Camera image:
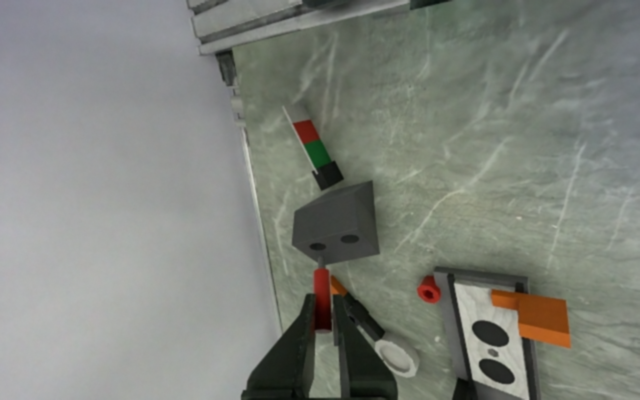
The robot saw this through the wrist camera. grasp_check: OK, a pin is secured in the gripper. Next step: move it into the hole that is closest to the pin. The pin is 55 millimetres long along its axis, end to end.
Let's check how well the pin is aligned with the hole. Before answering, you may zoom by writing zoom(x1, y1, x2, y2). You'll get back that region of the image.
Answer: zoom(240, 210, 360, 330)
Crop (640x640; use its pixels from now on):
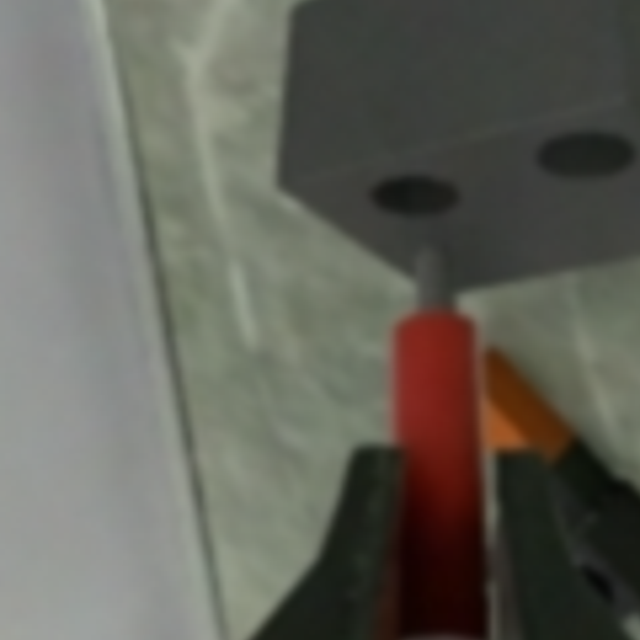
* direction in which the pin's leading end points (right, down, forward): [-0.01, -0.76, 0.65]
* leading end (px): (435, 247)
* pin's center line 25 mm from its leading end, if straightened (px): (433, 414)
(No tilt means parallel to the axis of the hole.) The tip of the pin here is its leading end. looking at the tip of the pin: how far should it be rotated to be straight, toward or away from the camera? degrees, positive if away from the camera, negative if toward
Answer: -4°
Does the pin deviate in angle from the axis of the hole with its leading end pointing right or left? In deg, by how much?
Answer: 1° left
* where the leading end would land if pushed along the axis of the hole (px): (436, 184)
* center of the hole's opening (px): (415, 196)
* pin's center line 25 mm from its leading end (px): (437, 410)
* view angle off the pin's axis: 63°
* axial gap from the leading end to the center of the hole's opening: 10 mm
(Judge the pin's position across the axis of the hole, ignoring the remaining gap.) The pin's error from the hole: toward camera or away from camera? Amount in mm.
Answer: Toward camera, 4 mm.
